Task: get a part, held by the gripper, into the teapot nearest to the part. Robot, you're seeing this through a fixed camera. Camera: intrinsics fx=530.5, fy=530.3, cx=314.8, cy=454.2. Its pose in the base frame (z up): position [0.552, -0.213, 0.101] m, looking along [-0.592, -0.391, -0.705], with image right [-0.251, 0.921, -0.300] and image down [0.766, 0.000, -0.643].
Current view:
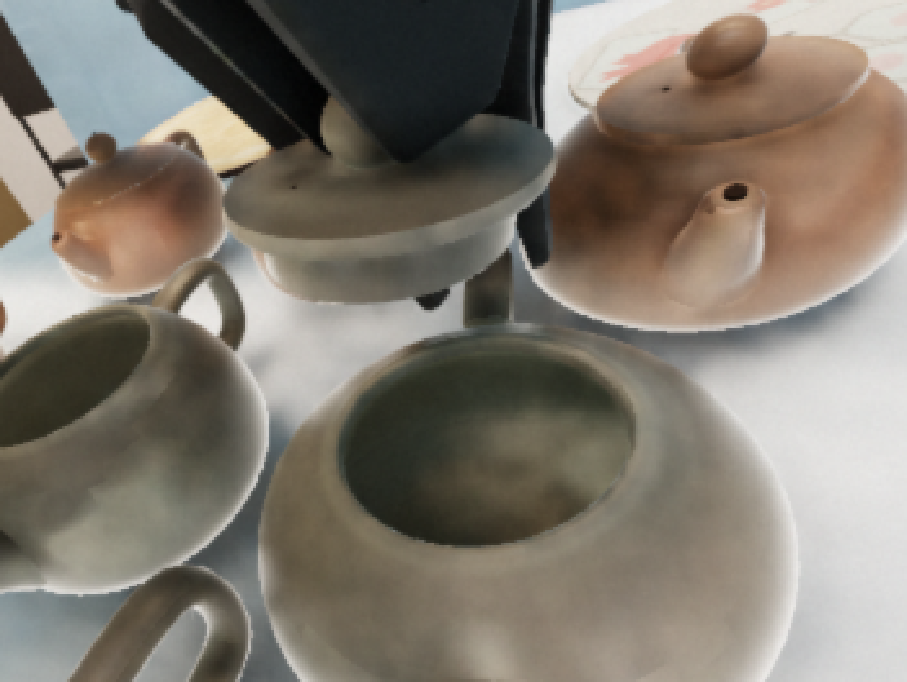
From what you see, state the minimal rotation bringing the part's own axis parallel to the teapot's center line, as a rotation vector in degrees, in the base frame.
[6, 4, 0]

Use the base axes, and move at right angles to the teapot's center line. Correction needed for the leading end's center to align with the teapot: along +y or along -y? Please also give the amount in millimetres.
12.2 mm +y

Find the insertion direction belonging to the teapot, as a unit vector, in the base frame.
[0.00, 0.00, -1.00]

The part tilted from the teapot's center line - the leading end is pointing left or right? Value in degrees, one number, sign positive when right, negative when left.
-7

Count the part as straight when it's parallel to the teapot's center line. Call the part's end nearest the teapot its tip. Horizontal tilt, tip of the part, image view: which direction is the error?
Left

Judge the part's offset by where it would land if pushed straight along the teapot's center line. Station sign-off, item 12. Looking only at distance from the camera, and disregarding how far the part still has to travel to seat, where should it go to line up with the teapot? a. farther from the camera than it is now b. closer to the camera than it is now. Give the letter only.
b

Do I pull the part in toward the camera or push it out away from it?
Pull it in toward the camera, 22.1 mm.

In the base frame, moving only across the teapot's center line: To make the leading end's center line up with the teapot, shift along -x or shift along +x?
+x
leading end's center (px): [385, 241]
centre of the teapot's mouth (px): [471, 426]
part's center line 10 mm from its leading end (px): [379, 169]
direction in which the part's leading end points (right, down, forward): [0.18, 0.69, 0.70]
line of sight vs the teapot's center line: 43°
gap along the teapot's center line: 19.7 mm
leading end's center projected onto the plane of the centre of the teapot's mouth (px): [408, 345]
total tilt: 8°
